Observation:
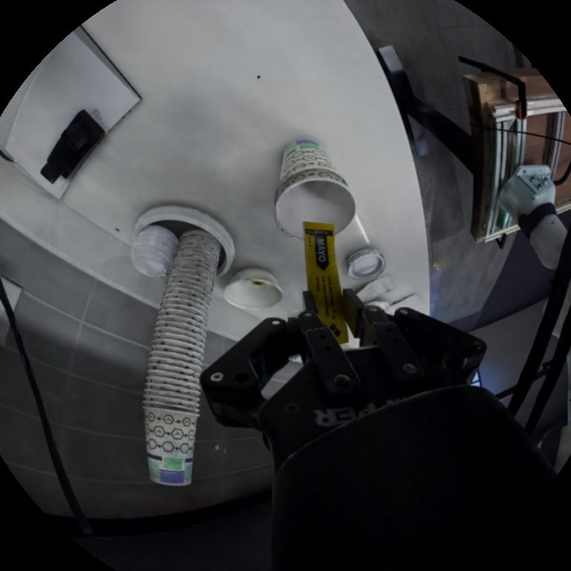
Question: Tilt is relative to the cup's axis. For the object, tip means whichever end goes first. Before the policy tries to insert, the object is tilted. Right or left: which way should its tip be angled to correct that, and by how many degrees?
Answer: Left, 3 degrees
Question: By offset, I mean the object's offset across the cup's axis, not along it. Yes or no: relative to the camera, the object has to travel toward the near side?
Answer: No
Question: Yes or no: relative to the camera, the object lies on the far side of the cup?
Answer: No
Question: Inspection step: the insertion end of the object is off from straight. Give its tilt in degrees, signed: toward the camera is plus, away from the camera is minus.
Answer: 8°
